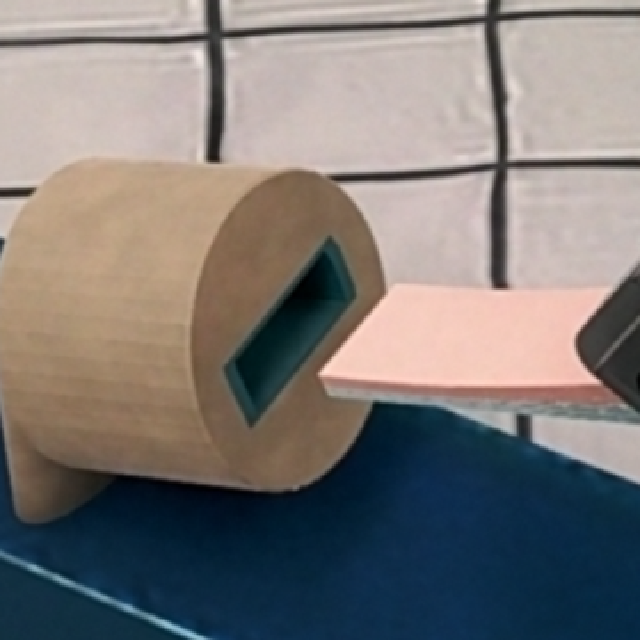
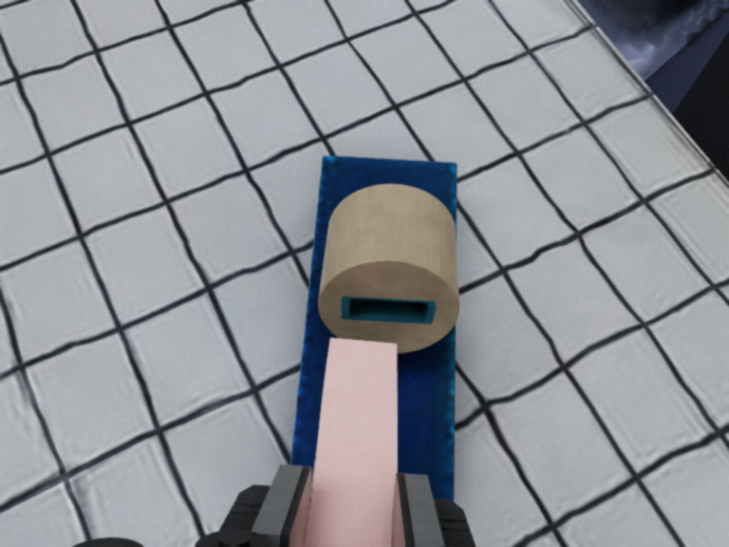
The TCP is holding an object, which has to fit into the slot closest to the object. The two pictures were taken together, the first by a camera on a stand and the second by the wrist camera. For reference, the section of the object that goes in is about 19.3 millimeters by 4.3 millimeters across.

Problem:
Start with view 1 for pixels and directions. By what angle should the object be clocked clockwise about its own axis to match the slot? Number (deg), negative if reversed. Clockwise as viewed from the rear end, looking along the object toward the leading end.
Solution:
-1.1
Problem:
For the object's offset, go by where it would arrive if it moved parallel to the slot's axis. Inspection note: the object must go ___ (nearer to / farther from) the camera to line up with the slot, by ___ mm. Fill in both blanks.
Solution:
Farther from, 8.7 mm
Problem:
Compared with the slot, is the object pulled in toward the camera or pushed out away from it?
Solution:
Pulled in
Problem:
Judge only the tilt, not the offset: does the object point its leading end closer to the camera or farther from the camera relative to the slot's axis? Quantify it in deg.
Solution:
2.6 deg farther
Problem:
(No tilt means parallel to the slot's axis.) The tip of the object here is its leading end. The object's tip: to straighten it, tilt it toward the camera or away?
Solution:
Toward, by 2.6°.
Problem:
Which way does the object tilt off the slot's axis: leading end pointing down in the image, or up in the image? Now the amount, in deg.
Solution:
2.8 deg down
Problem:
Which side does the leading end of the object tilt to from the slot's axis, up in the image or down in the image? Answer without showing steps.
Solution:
Down
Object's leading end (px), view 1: (361, 339)
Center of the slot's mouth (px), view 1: (292, 330)
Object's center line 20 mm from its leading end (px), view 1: (486, 342)
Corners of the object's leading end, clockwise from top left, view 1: (393, 283), (404, 305), (329, 397), (318, 374)
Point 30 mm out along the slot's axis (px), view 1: (477, 346)
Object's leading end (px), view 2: (363, 344)
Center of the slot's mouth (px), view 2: (388, 310)
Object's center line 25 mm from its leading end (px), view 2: (358, 417)
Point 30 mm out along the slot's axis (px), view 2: (384, 392)
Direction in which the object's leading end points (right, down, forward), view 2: [0.05, -0.66, 0.75]
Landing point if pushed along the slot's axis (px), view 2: (367, 296)
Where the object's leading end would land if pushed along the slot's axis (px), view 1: (251, 329)
